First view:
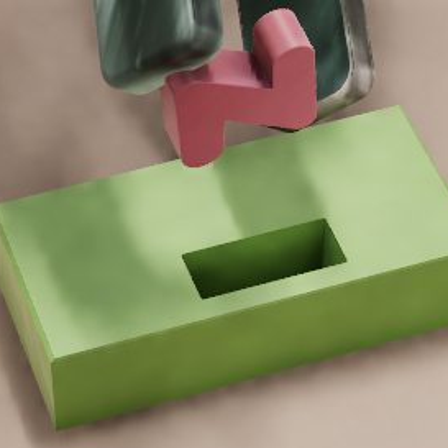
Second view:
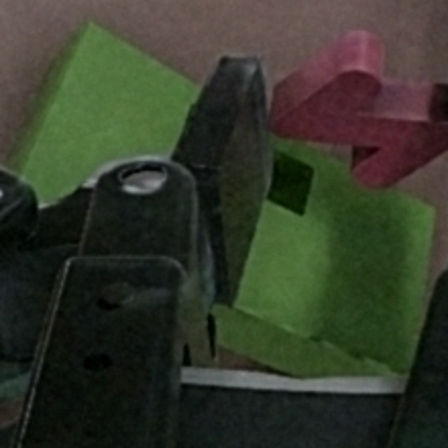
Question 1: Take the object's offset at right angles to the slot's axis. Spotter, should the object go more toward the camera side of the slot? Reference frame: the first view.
Yes
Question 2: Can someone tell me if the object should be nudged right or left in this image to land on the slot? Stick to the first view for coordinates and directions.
It should be nudged right.
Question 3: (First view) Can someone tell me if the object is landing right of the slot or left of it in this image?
It's landing left of it.
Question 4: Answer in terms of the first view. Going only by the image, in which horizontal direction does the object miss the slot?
Leftward
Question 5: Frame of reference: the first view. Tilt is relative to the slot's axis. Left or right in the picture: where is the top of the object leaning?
Left
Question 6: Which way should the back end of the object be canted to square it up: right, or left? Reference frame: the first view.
It should be canted right.
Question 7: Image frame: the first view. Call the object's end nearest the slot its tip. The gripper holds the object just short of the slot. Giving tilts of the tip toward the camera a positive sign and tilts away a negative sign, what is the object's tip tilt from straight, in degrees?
-9°
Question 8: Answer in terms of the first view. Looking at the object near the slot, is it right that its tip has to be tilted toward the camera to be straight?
Yes
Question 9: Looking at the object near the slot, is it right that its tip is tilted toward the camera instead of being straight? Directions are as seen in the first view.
No
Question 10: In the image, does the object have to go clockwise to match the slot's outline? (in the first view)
Yes.
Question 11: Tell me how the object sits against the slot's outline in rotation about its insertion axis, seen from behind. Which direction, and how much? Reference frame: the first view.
Counterclockwise, 3 degrees
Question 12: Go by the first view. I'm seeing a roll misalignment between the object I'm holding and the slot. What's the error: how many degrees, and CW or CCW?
3° CCW
